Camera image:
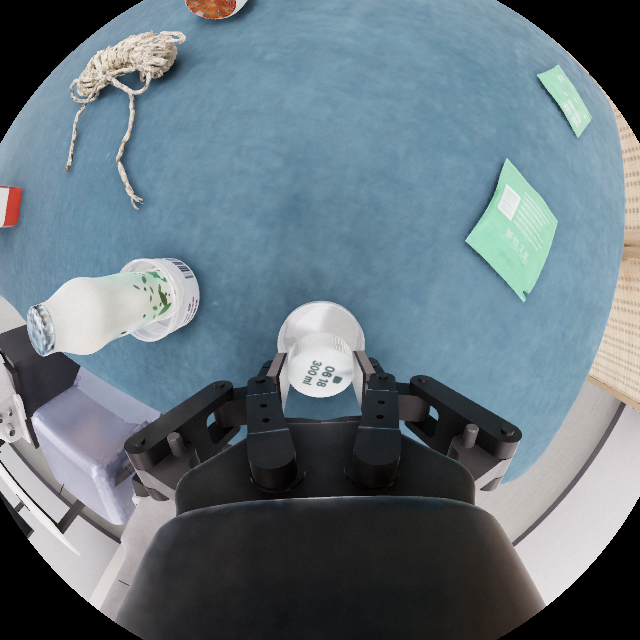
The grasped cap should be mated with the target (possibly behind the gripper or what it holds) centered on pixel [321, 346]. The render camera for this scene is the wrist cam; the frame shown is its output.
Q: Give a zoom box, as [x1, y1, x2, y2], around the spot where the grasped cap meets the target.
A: [250, 270, 400, 420]
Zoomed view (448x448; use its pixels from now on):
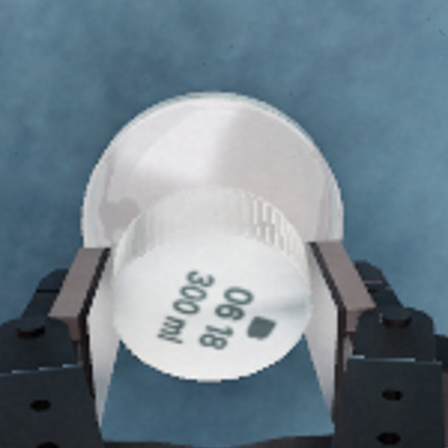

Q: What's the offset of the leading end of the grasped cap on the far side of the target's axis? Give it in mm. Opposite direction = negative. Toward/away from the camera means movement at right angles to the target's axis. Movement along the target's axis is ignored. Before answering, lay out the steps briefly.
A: Leading end at (210, 261), target at (212, 229)
Gap along the axis ≈ 11.0 mm
Pushed straight in, it lands at (210, 243)
Its miss has a component of 14.0 px away from the camera
Scale that way ≈ 4.11 px/mm
Offset = 14.0 / 4.11 = 3.4 mm
Answer: 3.4

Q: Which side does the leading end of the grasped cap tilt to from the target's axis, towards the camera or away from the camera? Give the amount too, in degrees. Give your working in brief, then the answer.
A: Leading end at (210, 261)
10 mm back along its center line: (211, 291)
If it were straight, that would be at (209, 279)
The difference has a component of 12.3 px away from the camera
At about 4.47 px/mm, that's 12.3 / 4.47 = 2.8 mm
Its tail end leans asin(2.8 / 10) = 16° that way, so its leading end points towards the camera
Answer: towards, 16°
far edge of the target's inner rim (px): (211, 342)
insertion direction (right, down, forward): [0.00, -0.23, 0.97]
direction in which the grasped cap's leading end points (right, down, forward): [-0.02, -0.49, 0.87]
